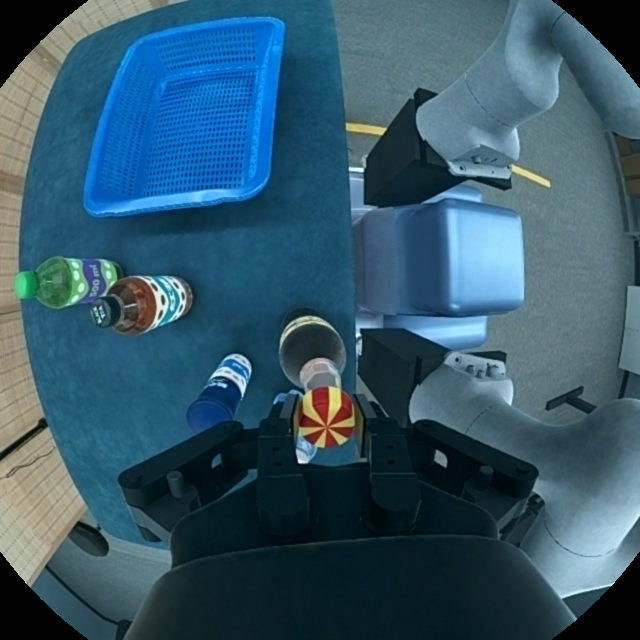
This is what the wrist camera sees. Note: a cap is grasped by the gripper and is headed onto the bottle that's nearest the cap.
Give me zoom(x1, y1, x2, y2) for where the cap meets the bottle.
zoom(260, 360, 380, 480)
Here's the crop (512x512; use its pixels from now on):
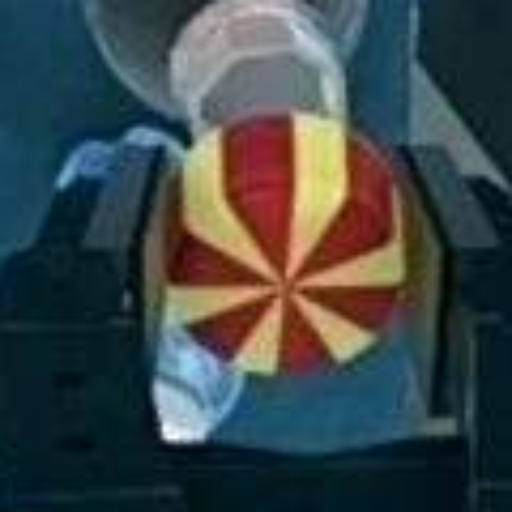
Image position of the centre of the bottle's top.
[270, 118]
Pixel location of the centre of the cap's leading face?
[281, 215]
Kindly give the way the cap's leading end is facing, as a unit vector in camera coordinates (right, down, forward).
[-0.01, -0.19, 0.98]
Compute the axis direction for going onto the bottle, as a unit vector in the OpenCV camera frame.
[-0.12, -0.15, 0.98]
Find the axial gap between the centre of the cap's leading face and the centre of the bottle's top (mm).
28.8
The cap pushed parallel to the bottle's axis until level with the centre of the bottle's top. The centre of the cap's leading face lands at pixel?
[256, 132]
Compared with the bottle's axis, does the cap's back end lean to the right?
No
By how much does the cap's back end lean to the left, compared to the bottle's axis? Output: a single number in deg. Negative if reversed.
6.7
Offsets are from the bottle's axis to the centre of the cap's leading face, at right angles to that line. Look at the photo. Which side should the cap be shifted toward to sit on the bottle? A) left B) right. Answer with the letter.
B
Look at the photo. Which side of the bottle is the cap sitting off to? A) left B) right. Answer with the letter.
A
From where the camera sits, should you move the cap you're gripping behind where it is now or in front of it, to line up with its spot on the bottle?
In front
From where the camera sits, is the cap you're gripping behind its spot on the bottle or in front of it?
Behind
